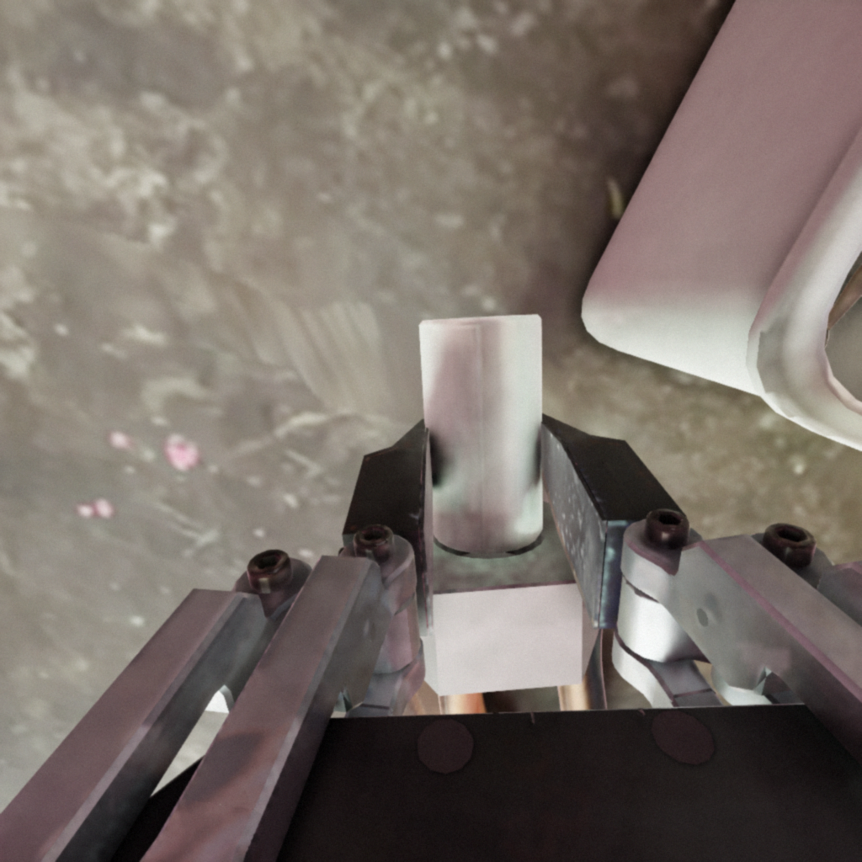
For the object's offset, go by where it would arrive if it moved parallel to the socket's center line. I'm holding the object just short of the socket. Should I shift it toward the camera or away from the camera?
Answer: I should shift it away from the camera.
